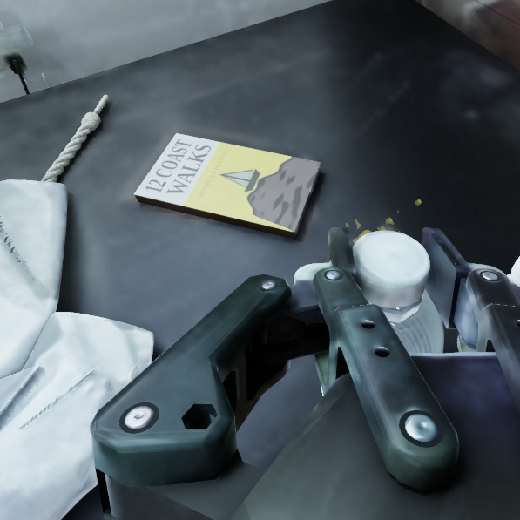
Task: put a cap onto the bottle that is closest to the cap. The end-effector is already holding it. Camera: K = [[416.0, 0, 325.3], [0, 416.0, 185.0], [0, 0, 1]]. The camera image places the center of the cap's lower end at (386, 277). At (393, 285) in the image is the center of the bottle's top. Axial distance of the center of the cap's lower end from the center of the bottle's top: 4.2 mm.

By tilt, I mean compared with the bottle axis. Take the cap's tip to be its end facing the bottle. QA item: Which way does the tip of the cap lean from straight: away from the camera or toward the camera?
The tip leans 15.4° toward the camera.

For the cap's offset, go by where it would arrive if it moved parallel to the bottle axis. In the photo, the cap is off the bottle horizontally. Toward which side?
The left side

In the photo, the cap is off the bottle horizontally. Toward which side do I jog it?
The right side

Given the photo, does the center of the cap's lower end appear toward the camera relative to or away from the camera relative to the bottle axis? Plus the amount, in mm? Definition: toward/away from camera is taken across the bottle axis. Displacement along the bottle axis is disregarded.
away, 0.4 mm
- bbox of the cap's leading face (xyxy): [348, 249, 425, 308]
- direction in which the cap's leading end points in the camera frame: [-0.03, 0.81, 0.59]
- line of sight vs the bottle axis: 26.1 degrees
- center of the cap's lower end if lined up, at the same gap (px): (394, 280)
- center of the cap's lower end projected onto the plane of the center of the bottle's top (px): (385, 281)
